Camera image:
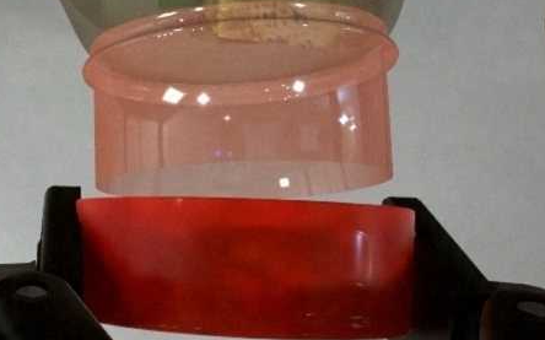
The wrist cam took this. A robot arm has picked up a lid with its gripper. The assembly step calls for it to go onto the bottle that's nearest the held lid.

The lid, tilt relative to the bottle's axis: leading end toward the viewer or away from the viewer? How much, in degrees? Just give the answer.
4° toward
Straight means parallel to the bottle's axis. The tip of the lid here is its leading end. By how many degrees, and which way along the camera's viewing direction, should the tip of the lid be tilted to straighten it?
4° away from the camera
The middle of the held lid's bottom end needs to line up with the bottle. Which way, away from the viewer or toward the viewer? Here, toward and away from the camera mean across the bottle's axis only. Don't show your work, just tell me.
Toward
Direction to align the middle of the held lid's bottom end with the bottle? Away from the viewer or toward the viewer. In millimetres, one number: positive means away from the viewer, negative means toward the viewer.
-2.8
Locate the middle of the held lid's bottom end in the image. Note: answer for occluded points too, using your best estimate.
(239, 205)
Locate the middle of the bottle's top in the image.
(235, 75)
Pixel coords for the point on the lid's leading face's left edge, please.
(78, 200)
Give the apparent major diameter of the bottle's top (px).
318
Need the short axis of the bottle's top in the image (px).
79
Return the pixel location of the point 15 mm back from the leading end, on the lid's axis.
(236, 294)
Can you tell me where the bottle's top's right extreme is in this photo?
(399, 65)
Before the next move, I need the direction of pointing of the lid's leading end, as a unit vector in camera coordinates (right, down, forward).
[0.04, -1.00, 0.06]
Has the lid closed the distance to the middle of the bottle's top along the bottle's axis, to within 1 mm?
No
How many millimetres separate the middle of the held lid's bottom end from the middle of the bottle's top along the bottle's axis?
21.9 mm
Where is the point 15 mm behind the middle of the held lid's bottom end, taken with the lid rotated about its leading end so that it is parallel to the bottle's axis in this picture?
(242, 295)
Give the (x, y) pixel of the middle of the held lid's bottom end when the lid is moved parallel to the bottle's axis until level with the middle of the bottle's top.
(234, 79)
